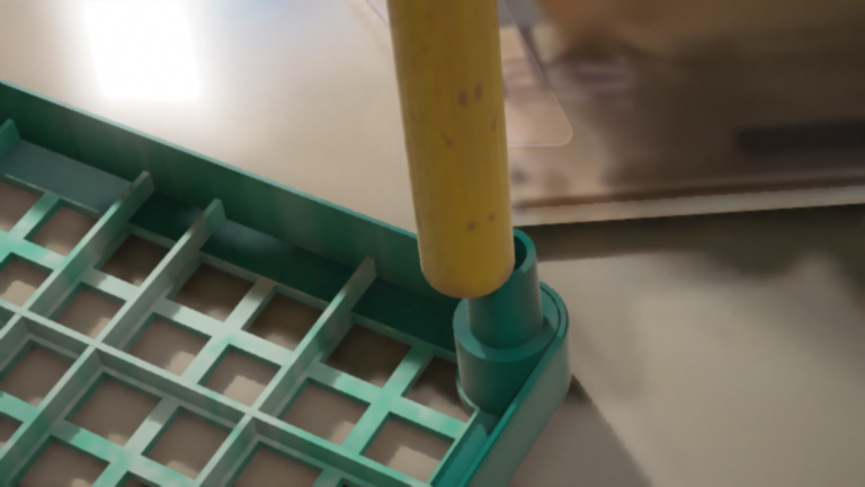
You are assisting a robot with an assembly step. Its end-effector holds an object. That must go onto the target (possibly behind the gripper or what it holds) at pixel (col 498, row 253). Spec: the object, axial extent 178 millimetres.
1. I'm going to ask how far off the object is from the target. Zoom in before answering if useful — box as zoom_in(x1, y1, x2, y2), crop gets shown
zoom_in(280, 30, 600, 350)
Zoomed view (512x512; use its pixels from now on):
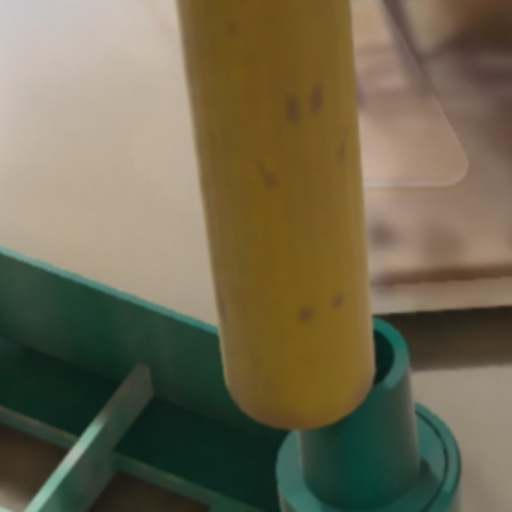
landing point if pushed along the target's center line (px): [301, 385]
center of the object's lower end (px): [299, 369]
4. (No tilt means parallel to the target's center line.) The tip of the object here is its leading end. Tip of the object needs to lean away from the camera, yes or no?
No
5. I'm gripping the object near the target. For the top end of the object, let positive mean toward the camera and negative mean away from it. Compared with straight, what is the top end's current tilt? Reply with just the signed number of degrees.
4
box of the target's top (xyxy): [290, 314, 408, 403]
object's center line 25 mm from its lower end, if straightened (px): [283, 235]
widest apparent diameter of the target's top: 119 px
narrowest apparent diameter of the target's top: 88 px
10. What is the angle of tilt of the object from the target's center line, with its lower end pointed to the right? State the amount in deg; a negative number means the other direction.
-1
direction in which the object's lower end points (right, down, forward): [0.08, 0.62, 0.78]
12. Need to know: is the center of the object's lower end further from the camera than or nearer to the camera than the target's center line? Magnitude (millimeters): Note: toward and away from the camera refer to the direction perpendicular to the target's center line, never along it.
nearer, 4 mm
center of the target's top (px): [349, 358]
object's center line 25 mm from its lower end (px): [287, 244]
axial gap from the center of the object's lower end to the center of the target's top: 3 mm
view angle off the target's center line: 42 deg
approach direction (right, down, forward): [0.09, 0.66, 0.74]
